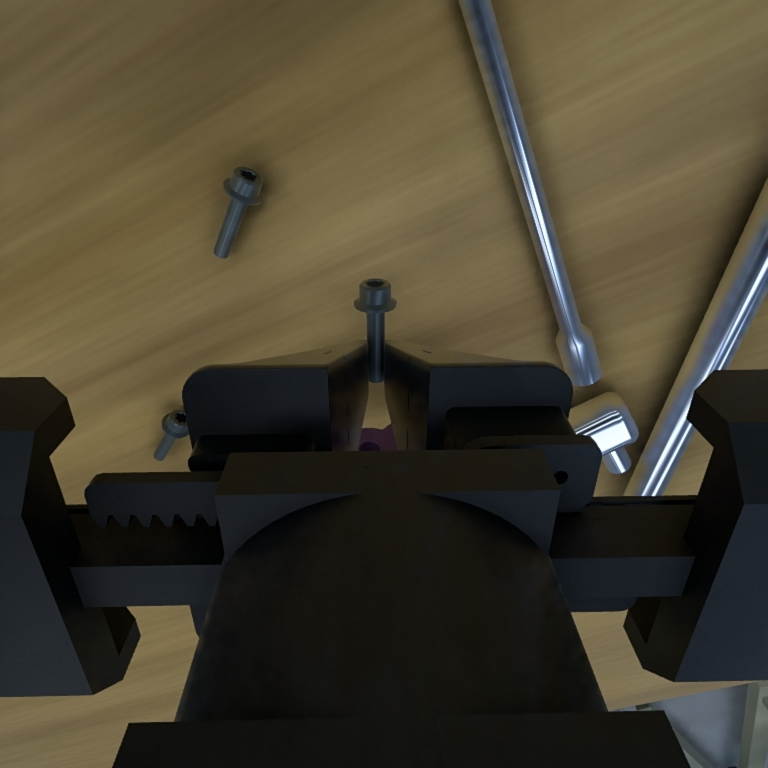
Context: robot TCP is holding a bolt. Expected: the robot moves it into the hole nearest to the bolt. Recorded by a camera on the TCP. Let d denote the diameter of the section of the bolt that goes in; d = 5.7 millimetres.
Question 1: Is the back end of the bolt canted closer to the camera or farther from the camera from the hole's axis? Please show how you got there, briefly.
If it were straight, the bolt would be seen about 54° from end-on
It's seen about 60° from end-on
Its back end leans 60 - 54 = 6° farther from the camera, so its leading end points closer to the camera
So: farther
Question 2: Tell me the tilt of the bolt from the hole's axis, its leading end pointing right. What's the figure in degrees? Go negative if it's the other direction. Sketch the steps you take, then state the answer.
Leading end at [376, 379]
30 mm back along its center line: [375, 292]
If it were straight, that would be at [379, 297]
The difference has a component of 4.1 px left
At about 3.35 px/mm, that's 4.1 / 3.35 = 1.2 mm
Its back end leans asin(1.2 / 30) = 2° that way, so its leading end points right
So: 2
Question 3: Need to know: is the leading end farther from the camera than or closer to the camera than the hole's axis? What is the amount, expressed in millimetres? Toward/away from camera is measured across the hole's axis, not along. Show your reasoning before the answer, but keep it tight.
Leading end at [376, 379], hole at [369, 449]
Gap along the axis ≈ 25.1 mm
Pushed straight in, it lands at [374, 435]
Its miss has a component of 13.7 px farther from the camera
Scale that way ≈ 1.96 px/mm
Offset = 13.7 / 1.96 = 7.0 mm
So: farther, 7.0 mm
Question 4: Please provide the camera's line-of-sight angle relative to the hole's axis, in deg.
46°
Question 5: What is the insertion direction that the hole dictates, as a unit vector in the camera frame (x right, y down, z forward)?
[-0.03, 0.80, 0.60]
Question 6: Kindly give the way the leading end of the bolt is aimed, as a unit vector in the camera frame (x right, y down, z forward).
[0.01, 0.86, 0.51]
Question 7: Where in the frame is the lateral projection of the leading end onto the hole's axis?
[371, 391]
